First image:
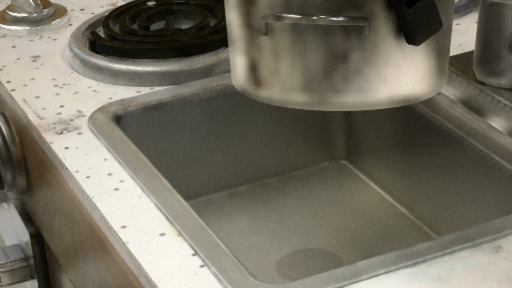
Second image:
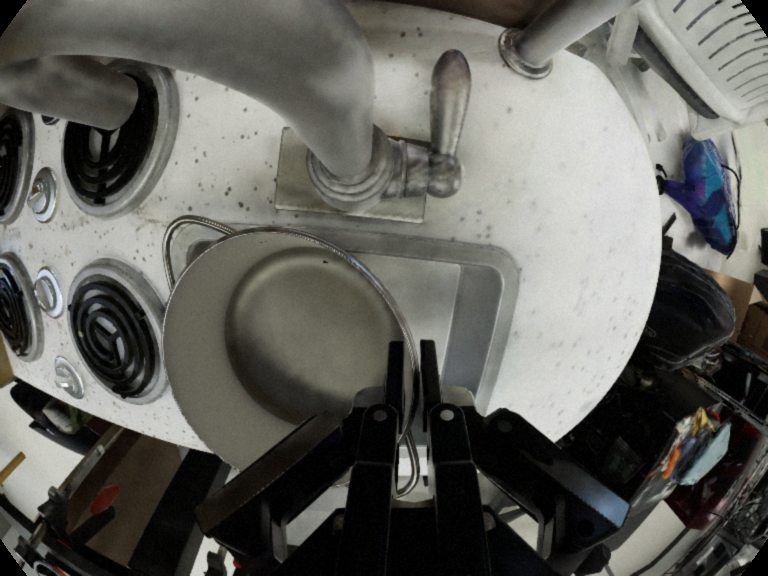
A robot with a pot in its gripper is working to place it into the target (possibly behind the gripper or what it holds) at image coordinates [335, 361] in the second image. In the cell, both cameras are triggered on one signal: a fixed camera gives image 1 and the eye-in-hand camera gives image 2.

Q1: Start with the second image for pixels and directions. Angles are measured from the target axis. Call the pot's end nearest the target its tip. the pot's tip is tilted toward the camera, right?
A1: no
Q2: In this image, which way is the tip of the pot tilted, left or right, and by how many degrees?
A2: Right, 11 degrees
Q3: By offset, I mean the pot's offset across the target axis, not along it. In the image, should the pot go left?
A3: No
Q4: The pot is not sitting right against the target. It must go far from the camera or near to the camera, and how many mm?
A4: Far from the camera, by 22 mm.
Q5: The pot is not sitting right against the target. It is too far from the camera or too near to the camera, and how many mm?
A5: Too near to the camera, by 22 mm.
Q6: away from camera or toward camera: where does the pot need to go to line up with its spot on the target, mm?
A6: away from camera, 22 mm
